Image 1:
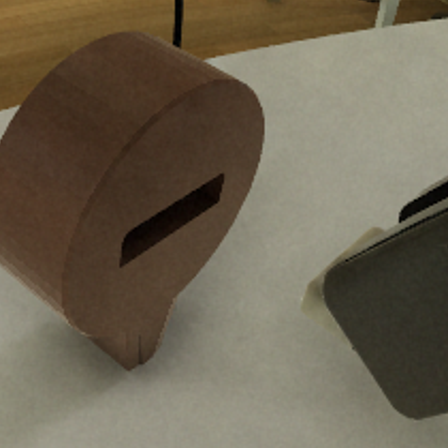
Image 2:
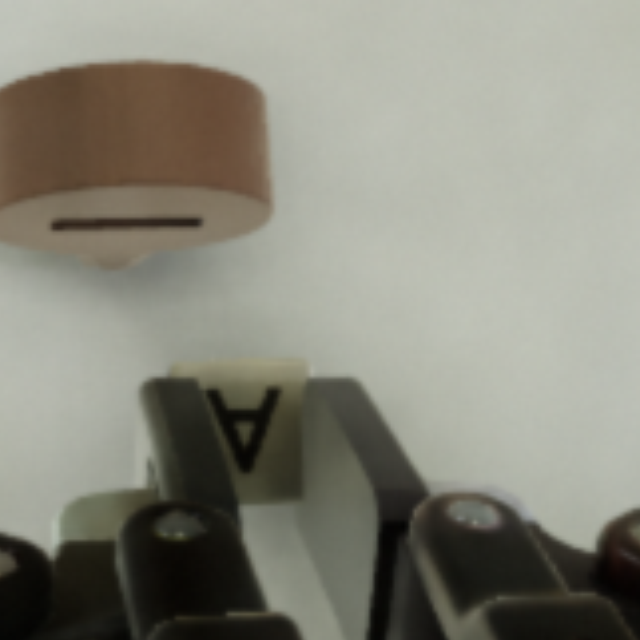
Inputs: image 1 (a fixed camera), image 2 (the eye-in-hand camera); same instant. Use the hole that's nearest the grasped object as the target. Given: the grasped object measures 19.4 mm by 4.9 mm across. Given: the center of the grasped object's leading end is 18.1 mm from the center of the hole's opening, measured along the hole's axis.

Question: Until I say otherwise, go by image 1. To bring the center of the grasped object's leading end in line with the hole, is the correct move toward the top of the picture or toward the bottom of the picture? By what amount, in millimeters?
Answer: 7.2 mm down

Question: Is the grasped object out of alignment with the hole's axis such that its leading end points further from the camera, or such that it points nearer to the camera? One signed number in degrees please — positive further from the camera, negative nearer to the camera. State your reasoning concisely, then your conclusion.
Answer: If it were straight, the grasped object would be seen about 78° from end-on
It's seen about 77° from end-on
Its rear end leans 78 - 77 = 1° nearer to the camera, so its leading end points further from the camera
Answer: 1

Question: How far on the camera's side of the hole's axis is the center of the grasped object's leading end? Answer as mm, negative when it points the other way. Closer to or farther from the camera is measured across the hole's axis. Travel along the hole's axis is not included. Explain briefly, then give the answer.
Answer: Image 1: leading end at [337, 261], hole at [175, 216]
Image 2: leading end at [239, 360], hole at [127, 223]
Let g be the gap along the axis, d the offset away from image 1's camera, and s the offset downward in image 1
s ≈ -7.2 mm
In image 1 it looks 21.9 mm out along the axis: 0.91 g + 0.42 d + 0.02 s = 21.9
In image 2 it looks 14.2 mm across the axis (right is positive): 0.66 d - 0.75 s = 14.2
Solving: g = 18.1 mm, d = 13.3 mm
Answer: -13.3
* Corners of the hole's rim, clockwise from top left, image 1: [123, 234], [226, 170], [218, 202], [119, 268]
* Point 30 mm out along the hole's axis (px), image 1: [365, 351]
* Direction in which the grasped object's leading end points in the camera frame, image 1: [-0.74, -0.57, 0.36]
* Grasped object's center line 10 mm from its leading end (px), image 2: [242, 435]
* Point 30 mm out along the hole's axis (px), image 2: [137, 451]
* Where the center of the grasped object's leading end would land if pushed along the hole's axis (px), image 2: [232, 228]
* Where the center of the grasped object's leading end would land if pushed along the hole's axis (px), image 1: [236, 194]
